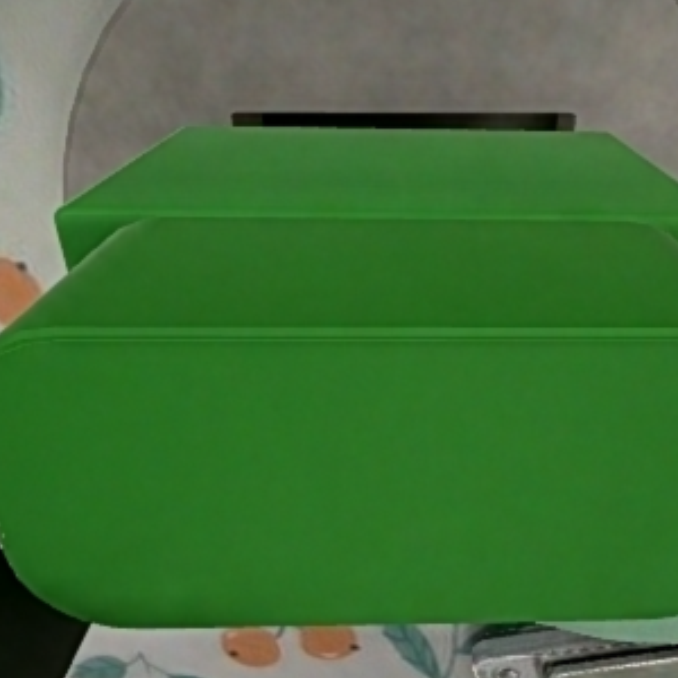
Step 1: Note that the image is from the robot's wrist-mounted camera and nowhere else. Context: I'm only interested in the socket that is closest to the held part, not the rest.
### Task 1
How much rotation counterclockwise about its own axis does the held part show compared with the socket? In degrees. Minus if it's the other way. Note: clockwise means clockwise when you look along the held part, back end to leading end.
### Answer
-1
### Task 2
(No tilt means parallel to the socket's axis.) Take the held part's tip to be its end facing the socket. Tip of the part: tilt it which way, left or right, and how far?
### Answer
4° to the right
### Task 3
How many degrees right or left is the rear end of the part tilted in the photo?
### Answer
4° right.
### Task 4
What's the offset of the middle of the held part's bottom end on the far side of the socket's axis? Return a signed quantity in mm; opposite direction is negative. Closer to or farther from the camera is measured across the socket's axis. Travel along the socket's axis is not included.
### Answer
-3.8
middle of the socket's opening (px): [405, 274]
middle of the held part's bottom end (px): [399, 322]
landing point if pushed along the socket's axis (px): [409, 257]
